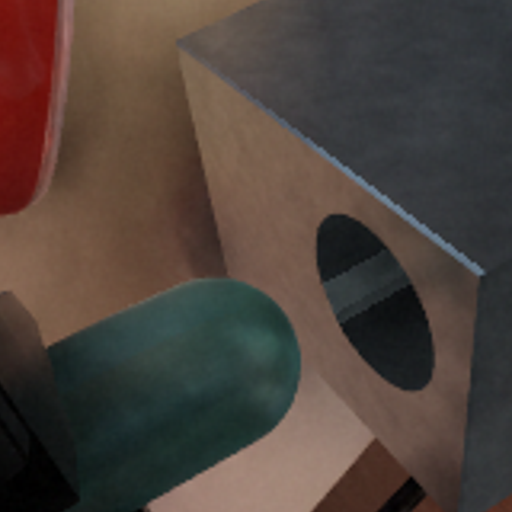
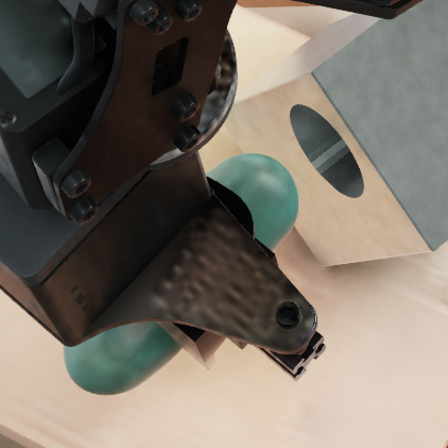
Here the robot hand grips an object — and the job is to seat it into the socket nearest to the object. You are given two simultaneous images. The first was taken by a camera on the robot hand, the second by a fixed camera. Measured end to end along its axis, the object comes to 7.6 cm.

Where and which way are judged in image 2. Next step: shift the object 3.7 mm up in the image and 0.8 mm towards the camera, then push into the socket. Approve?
Not yet. That move goes the wrong way. Swing the object's rear end 8° up in the image and 10° towards the camera, pivoting on its leading end. Move the object 3.7 mm down in the image and 0.8 mm towards the camera. Then slide it straight in.
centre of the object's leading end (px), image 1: (290, 321)
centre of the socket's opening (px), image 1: (369, 304)
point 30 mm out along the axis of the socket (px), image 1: (181, 411)
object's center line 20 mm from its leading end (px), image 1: (158, 393)
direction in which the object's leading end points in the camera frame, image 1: [0.88, -0.48, -0.03]
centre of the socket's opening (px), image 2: (326, 151)
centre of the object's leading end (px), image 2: (283, 166)
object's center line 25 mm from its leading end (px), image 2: (216, 236)
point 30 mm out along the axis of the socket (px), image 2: (240, 218)
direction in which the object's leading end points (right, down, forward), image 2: [0.68, -0.70, 0.20]
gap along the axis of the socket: 11.7 mm
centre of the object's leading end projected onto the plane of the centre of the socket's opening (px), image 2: (316, 141)
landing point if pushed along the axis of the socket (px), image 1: (362, 281)
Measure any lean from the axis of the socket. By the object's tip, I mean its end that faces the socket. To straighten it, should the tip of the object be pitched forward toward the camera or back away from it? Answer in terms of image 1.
The tip should be pitched back away from the camera.
